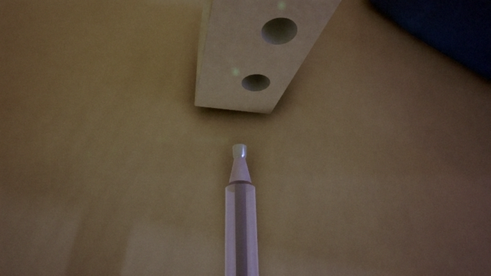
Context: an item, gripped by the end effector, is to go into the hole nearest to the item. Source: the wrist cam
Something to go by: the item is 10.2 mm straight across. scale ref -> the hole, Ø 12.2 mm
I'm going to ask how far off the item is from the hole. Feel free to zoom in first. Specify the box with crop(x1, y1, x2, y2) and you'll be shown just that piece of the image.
crop(90, 6, 360, 276)
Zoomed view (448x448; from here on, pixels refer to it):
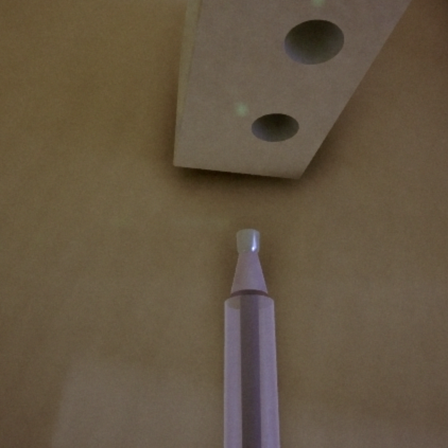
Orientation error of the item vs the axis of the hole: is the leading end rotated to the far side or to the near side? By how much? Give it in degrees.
Far side, 2.7°
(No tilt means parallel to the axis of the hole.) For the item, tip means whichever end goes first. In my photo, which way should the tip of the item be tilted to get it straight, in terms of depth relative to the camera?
Toward the camera
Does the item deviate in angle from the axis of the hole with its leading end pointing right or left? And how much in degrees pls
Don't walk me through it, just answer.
Left, 0.5°
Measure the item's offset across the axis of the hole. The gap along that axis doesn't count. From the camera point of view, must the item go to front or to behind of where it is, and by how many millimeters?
To behind, 2 mm
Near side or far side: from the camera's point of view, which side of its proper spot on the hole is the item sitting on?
Near side
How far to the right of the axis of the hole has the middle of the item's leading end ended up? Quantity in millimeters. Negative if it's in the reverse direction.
-7
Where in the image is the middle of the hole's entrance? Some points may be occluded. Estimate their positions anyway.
(275, 128)
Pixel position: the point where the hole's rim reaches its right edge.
(299, 127)
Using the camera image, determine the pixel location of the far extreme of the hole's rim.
(274, 141)
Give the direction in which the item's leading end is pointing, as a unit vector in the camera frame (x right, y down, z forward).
[-0.03, -0.88, 0.47]
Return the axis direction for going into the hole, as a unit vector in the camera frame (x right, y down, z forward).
[-0.02, -0.90, 0.43]
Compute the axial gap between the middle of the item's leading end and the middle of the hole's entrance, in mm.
30 mm
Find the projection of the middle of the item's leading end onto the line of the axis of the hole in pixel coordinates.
(279, 237)
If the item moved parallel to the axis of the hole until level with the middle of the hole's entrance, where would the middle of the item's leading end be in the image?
(246, 123)
